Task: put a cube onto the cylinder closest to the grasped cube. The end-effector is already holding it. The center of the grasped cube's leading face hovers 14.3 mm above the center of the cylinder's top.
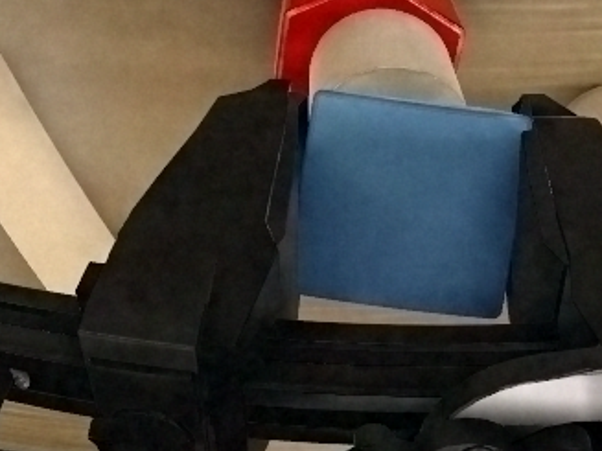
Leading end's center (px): (400, 182)
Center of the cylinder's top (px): (390, 141)
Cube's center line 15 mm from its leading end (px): (403, 194)
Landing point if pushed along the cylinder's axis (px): (393, 139)
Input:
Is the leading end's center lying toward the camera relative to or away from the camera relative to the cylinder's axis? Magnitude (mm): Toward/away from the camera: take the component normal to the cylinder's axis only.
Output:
Toward, 0.4 mm
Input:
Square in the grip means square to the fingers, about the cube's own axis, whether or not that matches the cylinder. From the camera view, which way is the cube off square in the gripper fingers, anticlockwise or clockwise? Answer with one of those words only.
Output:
clockwise
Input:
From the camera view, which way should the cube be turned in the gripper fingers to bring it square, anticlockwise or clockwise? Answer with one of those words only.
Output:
anticlockwise
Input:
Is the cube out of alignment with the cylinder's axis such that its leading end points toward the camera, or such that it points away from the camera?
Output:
Away
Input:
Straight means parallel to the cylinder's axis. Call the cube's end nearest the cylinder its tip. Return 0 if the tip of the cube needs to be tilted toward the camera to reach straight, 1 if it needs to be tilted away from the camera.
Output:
0
